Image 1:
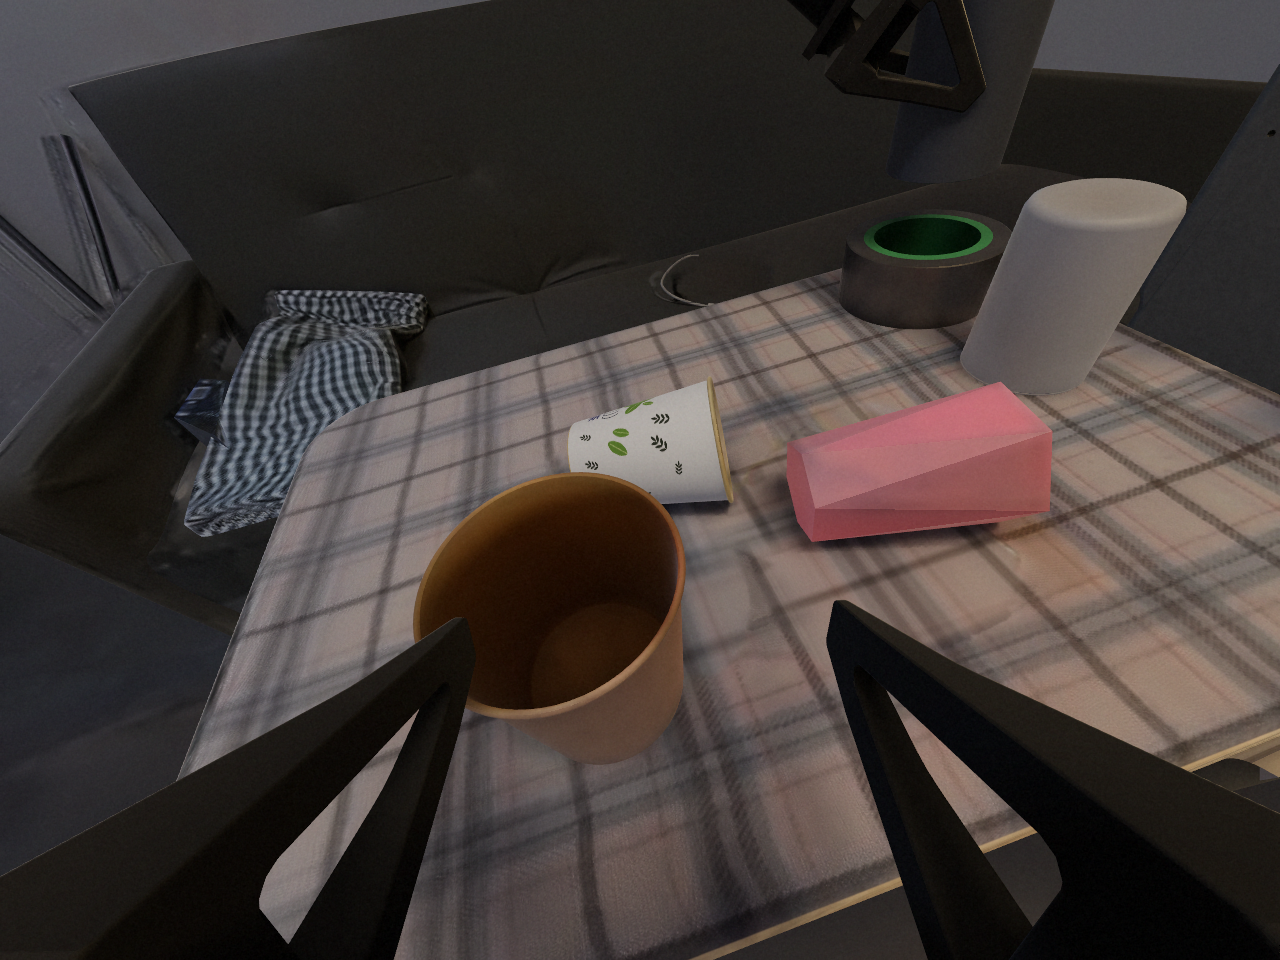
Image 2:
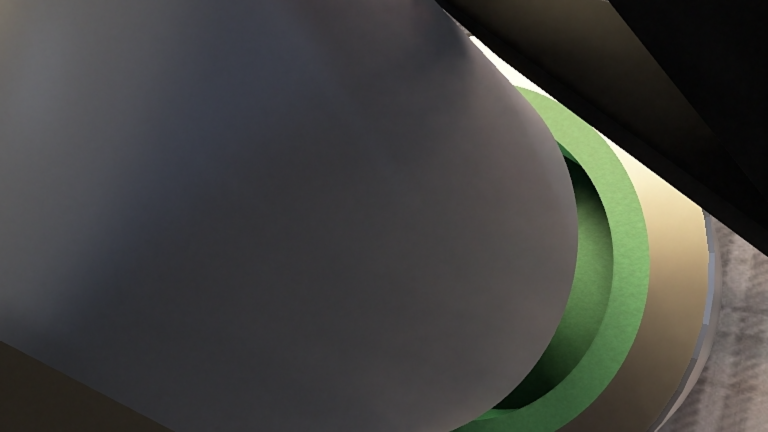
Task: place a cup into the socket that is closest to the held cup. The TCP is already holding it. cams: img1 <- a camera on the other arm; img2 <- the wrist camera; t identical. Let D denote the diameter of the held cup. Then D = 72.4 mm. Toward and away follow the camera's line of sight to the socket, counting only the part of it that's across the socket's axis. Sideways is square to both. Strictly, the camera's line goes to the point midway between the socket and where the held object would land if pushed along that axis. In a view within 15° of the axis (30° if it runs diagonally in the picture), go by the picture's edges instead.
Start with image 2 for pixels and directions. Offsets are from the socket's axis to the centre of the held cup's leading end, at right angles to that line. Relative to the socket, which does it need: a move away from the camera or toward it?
away
